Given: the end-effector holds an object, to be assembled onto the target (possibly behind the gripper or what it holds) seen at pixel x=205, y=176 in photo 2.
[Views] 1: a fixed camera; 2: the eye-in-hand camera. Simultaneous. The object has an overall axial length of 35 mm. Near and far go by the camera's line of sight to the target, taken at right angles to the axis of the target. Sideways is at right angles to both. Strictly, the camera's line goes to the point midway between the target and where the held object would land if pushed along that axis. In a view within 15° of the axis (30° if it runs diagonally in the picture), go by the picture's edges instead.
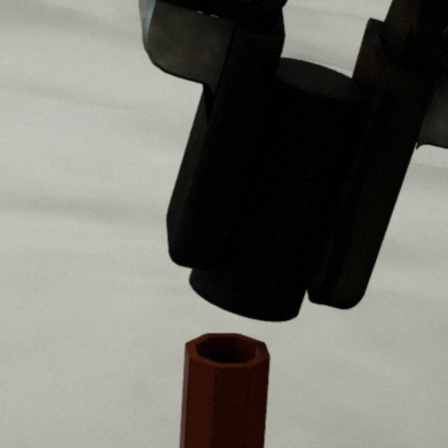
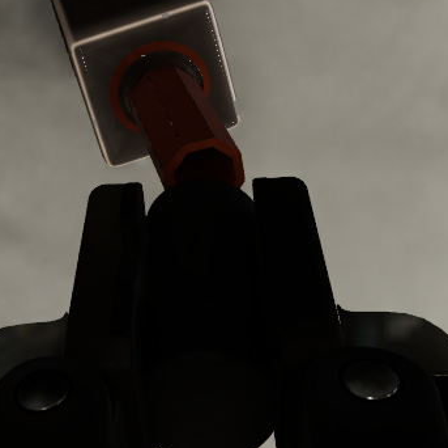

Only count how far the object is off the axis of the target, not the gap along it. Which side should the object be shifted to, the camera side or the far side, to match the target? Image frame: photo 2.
The camera side, 3.4 mm.

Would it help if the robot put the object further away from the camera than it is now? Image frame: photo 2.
No

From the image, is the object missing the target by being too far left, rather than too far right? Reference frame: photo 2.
Yes

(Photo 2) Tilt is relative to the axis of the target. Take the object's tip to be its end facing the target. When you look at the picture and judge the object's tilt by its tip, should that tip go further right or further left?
The tip should go further left.

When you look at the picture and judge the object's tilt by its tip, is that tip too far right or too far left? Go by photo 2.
The tip is too far right.
